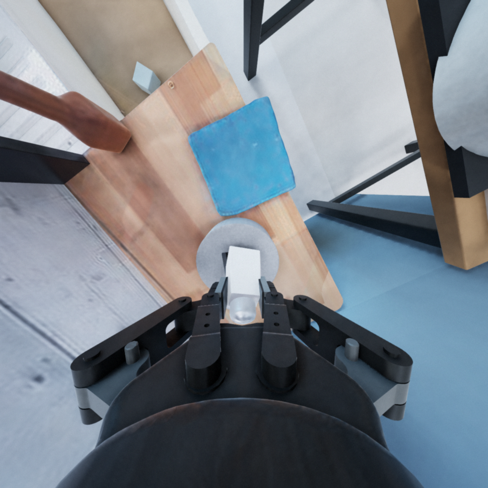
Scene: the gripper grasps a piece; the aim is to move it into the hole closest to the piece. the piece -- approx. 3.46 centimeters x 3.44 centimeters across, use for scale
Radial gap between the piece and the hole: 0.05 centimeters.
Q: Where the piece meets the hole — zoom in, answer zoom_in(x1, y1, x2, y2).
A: zoom_in(180, 180, 320, 320)
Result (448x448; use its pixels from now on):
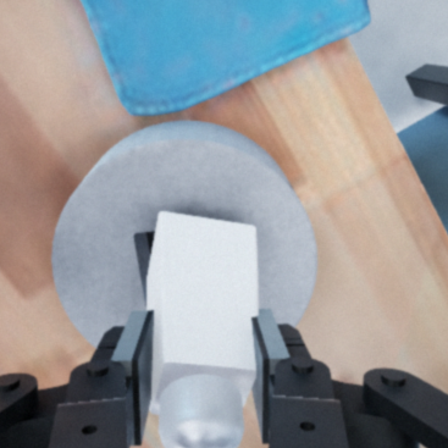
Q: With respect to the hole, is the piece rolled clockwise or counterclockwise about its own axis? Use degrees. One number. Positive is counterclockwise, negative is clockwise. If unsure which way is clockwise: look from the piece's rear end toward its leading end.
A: -18
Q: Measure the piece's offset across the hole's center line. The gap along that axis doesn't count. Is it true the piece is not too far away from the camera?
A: Yes
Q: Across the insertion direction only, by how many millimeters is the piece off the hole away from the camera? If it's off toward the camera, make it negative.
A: -12.0 mm
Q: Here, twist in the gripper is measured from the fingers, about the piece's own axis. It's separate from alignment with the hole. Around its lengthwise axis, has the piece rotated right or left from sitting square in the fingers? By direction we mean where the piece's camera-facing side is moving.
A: right
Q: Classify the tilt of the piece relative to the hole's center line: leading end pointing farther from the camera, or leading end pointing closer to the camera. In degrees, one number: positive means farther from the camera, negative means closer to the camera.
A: -18
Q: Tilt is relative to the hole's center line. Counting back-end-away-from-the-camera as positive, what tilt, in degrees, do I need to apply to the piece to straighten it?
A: -18 degrees
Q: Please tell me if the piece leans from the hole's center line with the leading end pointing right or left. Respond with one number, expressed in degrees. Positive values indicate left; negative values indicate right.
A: +1
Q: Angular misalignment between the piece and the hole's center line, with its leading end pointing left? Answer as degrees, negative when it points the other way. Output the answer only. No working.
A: +1
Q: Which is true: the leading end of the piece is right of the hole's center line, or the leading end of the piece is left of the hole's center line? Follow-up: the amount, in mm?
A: 5.1 mm right
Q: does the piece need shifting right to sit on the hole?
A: no
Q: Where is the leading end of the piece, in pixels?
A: (199, 253)
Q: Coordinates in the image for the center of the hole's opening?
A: (184, 270)
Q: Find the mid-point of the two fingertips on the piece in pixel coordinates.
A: (201, 348)
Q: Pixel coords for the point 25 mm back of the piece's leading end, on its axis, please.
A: (199, 305)
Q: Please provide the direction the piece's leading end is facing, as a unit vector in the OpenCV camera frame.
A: [-0.01, -0.60, 0.80]
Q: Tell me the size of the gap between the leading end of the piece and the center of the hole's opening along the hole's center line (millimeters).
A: 10.0
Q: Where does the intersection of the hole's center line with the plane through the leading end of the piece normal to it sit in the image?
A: (183, 282)
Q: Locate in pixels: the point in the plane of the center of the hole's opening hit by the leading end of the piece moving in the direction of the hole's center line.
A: (199, 242)
